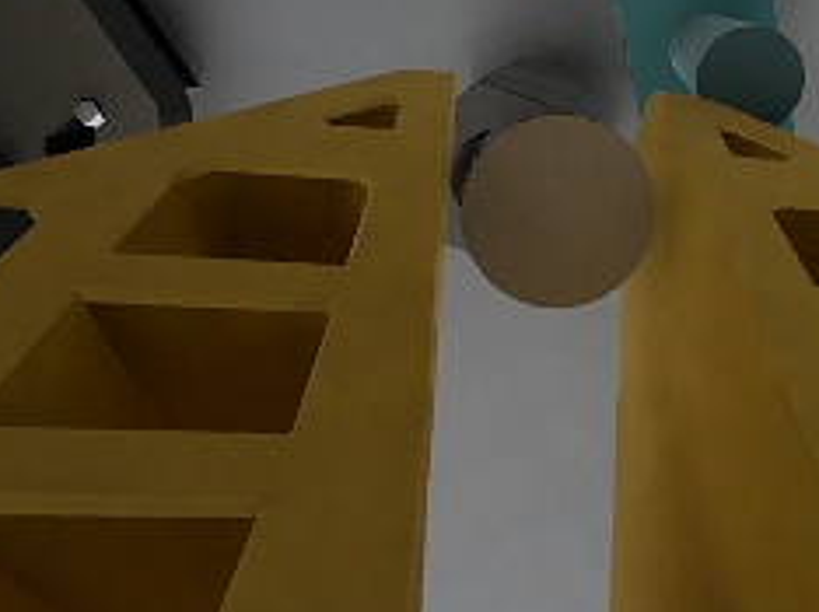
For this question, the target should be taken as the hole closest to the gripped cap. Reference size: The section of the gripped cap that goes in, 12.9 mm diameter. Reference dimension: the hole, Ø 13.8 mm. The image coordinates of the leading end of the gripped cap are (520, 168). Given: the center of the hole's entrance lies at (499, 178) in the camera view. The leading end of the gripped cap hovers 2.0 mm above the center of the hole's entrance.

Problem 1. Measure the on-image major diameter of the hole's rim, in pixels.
102
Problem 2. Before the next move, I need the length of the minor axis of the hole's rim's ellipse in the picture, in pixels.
97
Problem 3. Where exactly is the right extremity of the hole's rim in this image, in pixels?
(550, 179)
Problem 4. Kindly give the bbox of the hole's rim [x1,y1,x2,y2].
[449, 129, 549, 227]
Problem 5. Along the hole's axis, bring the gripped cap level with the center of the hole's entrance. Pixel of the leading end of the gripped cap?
(522, 164)
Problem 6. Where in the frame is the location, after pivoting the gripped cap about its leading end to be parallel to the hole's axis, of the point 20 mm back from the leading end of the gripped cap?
(495, 209)
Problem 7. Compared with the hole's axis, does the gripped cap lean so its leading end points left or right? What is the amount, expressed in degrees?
11 degrees left
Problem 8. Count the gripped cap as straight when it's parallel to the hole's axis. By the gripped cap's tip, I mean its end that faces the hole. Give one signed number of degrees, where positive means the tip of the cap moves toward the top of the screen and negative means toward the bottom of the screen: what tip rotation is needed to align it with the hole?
8
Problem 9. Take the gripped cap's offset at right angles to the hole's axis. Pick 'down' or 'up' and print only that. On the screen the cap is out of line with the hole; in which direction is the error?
up
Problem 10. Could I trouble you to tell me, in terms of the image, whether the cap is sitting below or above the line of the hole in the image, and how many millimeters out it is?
Above, 2 mm
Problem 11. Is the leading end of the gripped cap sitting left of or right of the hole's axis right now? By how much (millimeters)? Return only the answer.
3 mm right
